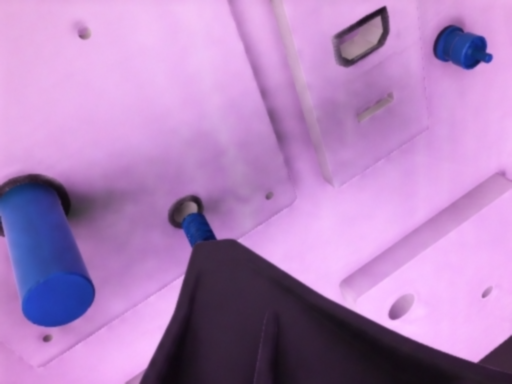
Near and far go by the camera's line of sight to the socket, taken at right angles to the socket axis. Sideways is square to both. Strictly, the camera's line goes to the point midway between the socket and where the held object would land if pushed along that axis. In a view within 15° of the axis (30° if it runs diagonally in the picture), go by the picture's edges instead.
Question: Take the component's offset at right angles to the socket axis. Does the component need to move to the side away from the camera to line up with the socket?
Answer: Yes
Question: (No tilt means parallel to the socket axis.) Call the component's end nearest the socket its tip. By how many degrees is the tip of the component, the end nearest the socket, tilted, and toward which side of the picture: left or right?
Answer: 6° to the right
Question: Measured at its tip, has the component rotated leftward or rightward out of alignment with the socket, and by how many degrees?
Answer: Rightward, 6°
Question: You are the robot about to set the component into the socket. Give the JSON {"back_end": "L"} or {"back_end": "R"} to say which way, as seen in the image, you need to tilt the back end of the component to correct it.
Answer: {"back_end": "R"}
